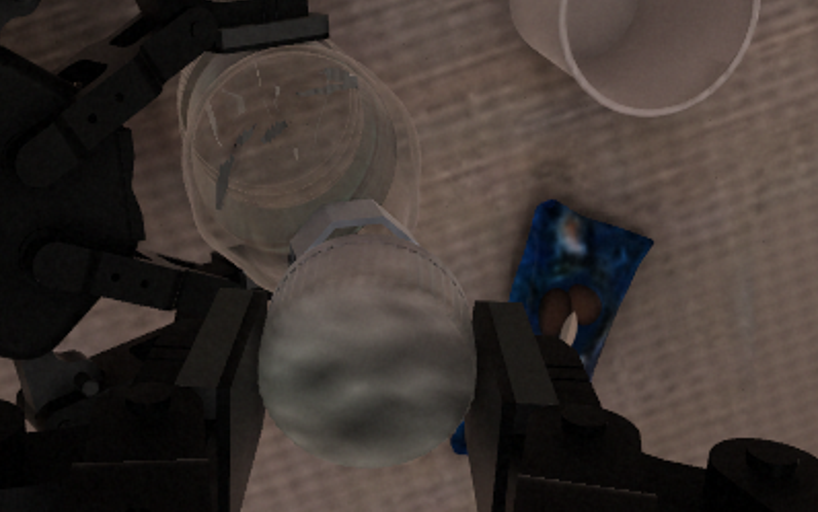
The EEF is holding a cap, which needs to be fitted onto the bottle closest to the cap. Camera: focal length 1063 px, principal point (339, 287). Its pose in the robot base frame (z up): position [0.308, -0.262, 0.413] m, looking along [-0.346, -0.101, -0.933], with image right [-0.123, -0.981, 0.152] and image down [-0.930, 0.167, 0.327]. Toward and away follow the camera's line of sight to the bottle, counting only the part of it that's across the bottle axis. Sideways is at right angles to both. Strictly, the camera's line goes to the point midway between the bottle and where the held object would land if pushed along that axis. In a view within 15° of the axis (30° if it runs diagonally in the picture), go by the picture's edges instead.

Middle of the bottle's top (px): (361, 278)
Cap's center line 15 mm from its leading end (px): (366, 374)
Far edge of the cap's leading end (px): (410, 404)
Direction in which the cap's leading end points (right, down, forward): [0.05, -0.43, 0.90]
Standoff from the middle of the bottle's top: 40.8 mm
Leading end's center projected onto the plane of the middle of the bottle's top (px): (330, 249)
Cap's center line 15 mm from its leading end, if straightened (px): (387, 363)
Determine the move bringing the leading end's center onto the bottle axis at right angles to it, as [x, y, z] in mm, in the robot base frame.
[-7.0, -5.1, 0.0]
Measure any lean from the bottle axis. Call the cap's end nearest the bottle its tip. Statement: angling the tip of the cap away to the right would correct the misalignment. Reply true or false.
false
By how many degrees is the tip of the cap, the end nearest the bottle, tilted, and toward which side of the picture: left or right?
13° to the right
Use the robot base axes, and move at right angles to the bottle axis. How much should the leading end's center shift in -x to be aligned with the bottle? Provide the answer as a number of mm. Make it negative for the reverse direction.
7.0
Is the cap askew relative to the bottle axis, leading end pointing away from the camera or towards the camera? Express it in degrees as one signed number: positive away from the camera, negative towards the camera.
-1
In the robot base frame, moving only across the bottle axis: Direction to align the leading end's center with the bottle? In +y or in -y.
-y
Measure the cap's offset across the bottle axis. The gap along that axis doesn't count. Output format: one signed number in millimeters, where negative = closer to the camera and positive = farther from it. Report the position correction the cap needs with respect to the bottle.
8.3
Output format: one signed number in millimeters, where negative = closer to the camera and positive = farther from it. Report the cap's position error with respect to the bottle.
-8.3
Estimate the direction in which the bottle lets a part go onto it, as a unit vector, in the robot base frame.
[0.00, 0.00, -1.00]
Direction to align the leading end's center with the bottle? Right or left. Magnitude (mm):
Right, 2.6 mm
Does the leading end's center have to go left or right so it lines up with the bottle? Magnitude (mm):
Right, 2.6 mm
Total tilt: 13°
